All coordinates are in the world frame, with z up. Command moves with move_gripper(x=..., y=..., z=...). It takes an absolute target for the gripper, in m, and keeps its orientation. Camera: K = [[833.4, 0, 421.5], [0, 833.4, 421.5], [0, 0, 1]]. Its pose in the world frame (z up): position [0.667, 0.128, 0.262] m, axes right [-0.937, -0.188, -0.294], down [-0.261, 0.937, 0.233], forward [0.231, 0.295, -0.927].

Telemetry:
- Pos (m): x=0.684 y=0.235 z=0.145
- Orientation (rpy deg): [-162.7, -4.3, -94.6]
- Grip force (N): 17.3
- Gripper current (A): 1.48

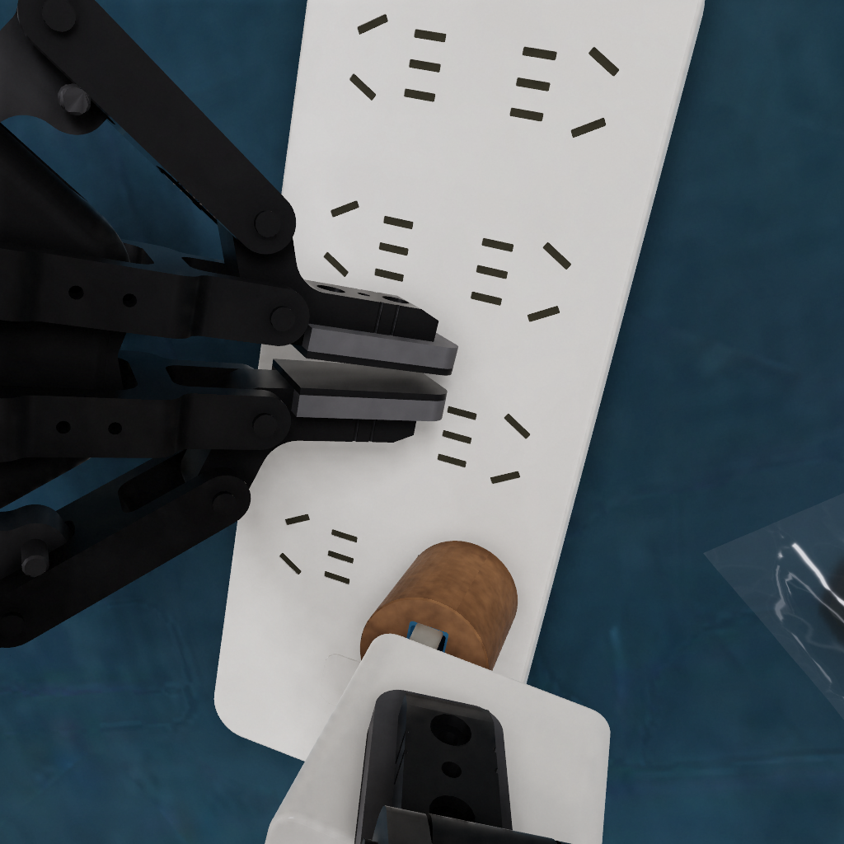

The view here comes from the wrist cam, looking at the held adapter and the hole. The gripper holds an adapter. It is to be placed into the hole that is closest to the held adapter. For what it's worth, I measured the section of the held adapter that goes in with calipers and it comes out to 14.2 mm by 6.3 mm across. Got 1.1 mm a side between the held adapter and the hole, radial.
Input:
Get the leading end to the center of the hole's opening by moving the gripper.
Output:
move_gripper(x=0.684, y=0.239, z=0.142)
